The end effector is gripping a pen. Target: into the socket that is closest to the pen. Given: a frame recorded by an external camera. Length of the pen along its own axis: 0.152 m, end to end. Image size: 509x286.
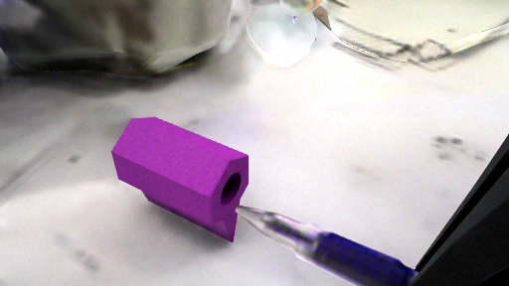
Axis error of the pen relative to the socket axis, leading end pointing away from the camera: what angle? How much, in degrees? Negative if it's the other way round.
1
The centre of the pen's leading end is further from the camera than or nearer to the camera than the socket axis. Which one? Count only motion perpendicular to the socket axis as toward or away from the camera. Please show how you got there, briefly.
Leading end at (237, 208), socket at (231, 189)
Gap along the axis ≈ 5.8 mm
Pushed straight in, it lands at (223, 202)
Its miss has a component of 1.8 px nearer to the camera
Scale that way ≈ 1.13 px/mm
Offset = 1.8 / 1.13 = 1.6 mm
So: nearer
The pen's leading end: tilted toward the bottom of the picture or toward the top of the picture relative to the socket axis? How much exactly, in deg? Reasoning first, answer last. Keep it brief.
Leading end at (237, 208)
50 mm back along its center line: (375, 272)
If it were straight, that would be at (375, 273)
The difference has a component of 0.9 px toward the top of the picture
At about 3.34 px/mm, that's 0.9 / 3.34 = 0.3 mm
Its tail end leans asin(0.3 / 50) = 0° that way
So: 0°
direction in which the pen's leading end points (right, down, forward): [-0.85, -0.33, 0.41]
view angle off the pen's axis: 67°
